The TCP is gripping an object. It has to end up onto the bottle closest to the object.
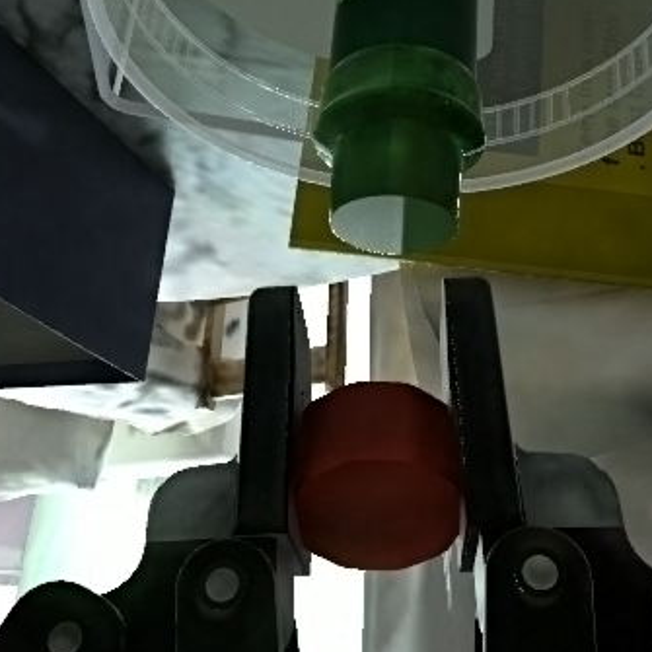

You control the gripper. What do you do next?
Swing the object's rear end 4° left and 30° away from the camera, pivoting on its leading end. Shift the object 1 mm right and 2 mm toward the camera. Then slide it straight on.
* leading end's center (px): (376, 438)
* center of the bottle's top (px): (393, 226)
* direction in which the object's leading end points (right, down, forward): [0.03, -0.60, 0.80]
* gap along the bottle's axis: 33 mm
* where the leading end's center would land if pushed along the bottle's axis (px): (389, 232)
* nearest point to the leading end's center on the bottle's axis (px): (380, 435)
